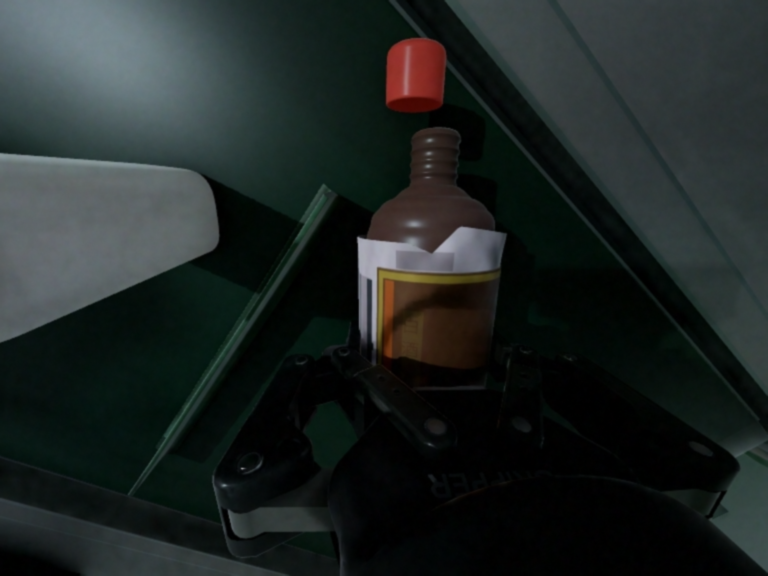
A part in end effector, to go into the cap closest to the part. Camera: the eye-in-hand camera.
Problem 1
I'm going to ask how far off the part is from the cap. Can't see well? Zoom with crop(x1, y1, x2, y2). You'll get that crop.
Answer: crop(330, 60, 600, 330)
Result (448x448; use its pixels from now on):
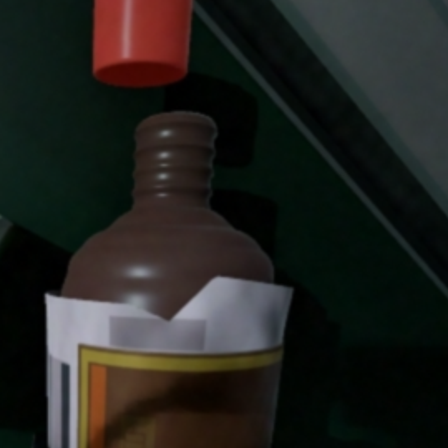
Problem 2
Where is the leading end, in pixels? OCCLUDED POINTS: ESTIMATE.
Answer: (175, 125)
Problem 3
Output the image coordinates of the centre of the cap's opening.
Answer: (139, 75)
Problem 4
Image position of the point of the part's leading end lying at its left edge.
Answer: (135, 126)
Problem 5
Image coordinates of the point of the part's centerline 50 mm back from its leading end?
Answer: (165, 297)
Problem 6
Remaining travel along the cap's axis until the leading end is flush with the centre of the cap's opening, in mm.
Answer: 13 mm
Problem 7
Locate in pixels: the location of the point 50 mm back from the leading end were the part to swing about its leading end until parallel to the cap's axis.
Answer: (162, 294)
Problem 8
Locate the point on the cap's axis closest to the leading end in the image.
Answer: (136, 128)
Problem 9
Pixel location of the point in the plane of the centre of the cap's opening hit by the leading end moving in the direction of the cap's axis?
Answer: (179, 70)
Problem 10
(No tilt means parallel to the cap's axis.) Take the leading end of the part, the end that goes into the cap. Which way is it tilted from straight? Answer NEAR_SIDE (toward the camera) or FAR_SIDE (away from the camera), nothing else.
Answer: FAR_SIDE
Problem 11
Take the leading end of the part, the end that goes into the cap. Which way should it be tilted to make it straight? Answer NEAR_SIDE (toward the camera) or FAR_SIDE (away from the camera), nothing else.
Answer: NEAR_SIDE
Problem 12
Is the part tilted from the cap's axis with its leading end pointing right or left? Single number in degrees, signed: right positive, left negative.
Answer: -1
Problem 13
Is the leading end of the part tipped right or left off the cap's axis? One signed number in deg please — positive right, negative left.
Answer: -1
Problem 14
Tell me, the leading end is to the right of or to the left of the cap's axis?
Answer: right
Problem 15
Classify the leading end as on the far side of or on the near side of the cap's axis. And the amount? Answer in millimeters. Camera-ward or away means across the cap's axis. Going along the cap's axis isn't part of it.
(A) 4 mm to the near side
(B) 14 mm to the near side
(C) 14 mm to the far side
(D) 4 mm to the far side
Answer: A
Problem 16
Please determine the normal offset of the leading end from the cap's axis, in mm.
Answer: 12 mm
